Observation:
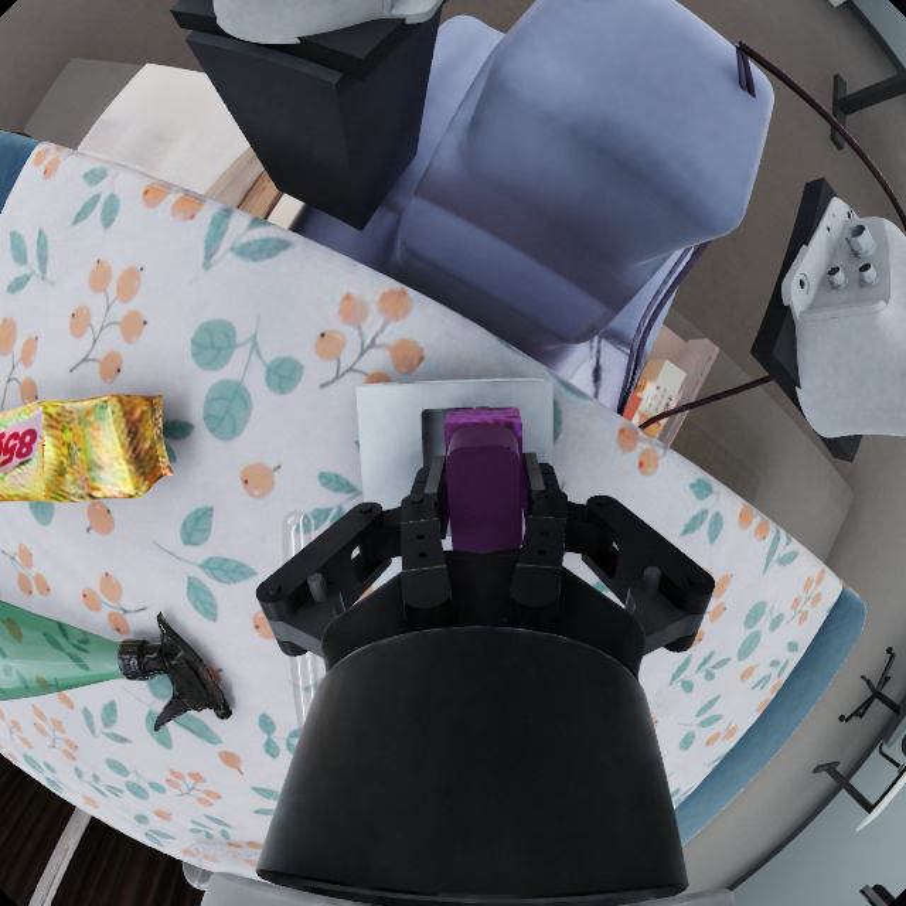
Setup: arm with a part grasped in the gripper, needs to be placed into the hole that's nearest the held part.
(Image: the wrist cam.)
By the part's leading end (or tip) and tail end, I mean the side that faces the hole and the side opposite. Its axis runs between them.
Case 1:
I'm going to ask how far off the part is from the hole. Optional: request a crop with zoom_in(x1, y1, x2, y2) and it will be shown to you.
zoom_in(340, 350, 600, 610)
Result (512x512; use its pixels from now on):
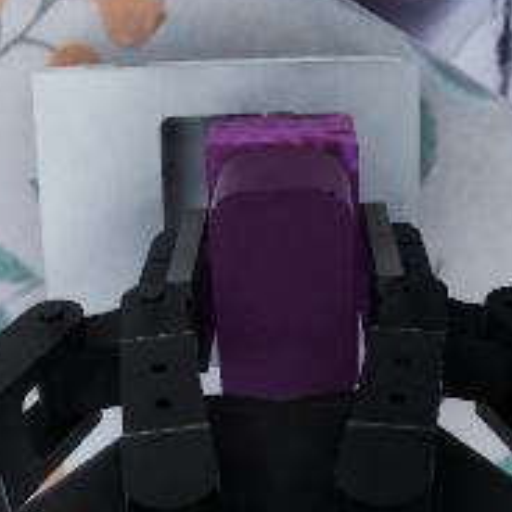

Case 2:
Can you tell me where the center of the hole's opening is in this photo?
[233, 244]

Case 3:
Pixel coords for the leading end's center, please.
[288, 239]

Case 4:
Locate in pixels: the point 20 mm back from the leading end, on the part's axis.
[287, 278]

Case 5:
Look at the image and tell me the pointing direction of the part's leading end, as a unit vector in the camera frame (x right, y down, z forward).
[0.08, -0.39, 0.92]

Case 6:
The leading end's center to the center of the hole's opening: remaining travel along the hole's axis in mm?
10.2 mm

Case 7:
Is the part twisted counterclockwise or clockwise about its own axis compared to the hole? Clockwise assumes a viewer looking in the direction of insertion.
Counterclockwise

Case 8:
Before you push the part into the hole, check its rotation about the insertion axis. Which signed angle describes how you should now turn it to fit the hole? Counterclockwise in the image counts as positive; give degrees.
-2.7°

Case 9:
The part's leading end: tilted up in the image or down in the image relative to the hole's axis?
Up

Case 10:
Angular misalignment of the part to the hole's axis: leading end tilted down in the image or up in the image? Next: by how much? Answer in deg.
12.1° up

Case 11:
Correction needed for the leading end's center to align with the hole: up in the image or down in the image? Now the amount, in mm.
3.3 mm down

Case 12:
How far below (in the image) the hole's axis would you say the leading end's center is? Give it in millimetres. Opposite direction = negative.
-3.3

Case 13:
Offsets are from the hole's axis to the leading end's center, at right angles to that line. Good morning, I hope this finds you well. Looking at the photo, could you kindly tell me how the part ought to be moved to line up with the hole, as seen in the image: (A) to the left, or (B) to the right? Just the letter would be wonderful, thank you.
A

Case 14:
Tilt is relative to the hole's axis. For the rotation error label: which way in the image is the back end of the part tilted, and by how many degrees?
Left, 12.8°

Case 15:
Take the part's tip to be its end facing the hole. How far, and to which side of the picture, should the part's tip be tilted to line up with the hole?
12.8° to the left

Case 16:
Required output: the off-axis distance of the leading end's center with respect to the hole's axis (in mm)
12.3
